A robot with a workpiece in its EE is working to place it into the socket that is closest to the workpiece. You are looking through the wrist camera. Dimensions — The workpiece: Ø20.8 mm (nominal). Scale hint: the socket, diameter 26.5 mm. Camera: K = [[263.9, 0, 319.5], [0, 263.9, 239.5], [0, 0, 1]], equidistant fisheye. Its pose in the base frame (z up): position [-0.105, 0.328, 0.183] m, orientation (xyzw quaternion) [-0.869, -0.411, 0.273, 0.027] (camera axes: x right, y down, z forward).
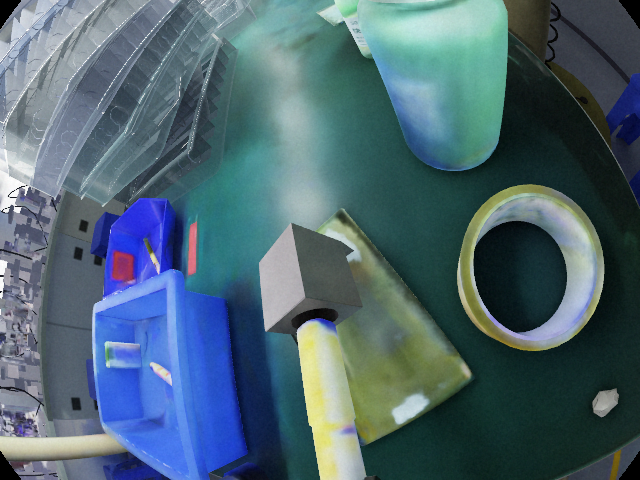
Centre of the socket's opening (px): (314, 319)
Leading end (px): (315, 325)
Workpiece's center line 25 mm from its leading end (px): (322, 367)
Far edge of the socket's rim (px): (316, 328)
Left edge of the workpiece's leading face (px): (299, 328)
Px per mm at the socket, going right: 1.8
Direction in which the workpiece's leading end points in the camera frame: [-0.15, -0.65, 0.75]
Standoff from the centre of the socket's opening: 3.4 mm
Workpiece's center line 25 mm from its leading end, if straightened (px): (325, 369)
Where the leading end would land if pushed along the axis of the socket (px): (314, 320)
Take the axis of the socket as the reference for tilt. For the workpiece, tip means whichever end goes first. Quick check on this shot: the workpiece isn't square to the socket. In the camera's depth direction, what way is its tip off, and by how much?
Away from the camera, 8°
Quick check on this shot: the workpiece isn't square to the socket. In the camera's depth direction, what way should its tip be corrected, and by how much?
Toward the camera, 8°
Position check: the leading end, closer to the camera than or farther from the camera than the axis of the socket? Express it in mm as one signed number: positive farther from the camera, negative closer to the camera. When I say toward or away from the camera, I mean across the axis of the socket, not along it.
0.5
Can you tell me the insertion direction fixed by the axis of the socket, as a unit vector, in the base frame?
[-0.94, 0.22, -0.26]
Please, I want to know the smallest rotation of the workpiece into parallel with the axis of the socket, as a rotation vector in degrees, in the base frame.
[2, 7, -2]
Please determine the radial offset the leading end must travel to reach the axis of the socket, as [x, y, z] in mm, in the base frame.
[0.0, 0.4, 0.3]
